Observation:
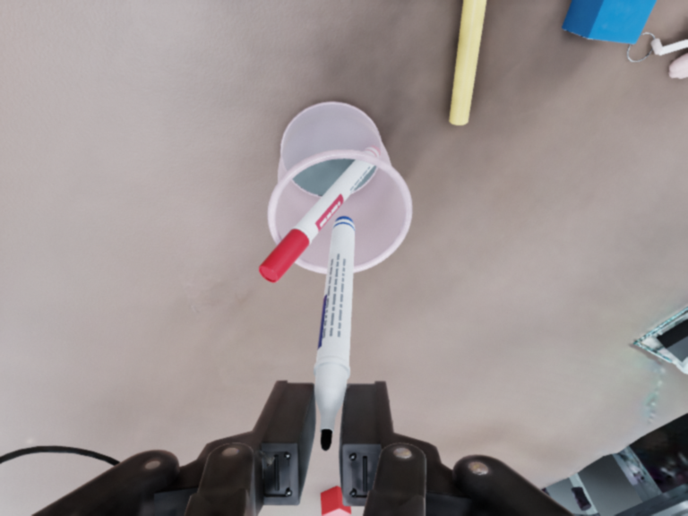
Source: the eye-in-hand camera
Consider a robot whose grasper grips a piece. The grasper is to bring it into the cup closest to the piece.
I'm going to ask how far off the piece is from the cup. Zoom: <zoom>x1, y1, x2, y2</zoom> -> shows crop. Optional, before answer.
<zoom>230, 80, 450, 300</zoom>
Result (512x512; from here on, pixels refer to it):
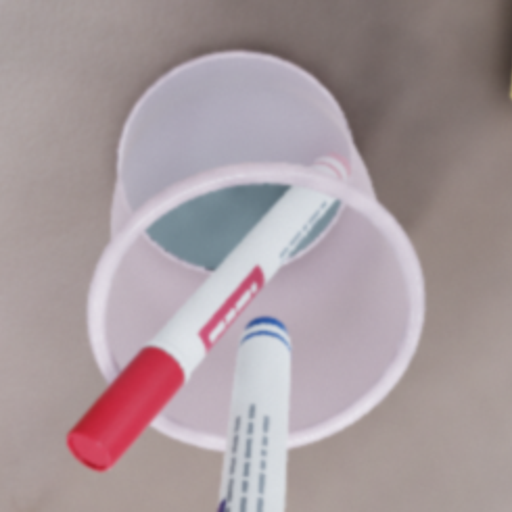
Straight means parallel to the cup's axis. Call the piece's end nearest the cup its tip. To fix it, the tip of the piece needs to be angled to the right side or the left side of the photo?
It needs to be angled to the left side.
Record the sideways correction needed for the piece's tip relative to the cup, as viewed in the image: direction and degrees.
Left, 8.4°
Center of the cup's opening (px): (259, 327)
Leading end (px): (265, 334)
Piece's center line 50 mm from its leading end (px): (255, 461)
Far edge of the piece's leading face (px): (269, 351)
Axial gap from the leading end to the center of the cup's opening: 3.8 mm
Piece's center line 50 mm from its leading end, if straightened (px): (288, 457)
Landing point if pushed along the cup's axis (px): (264, 326)
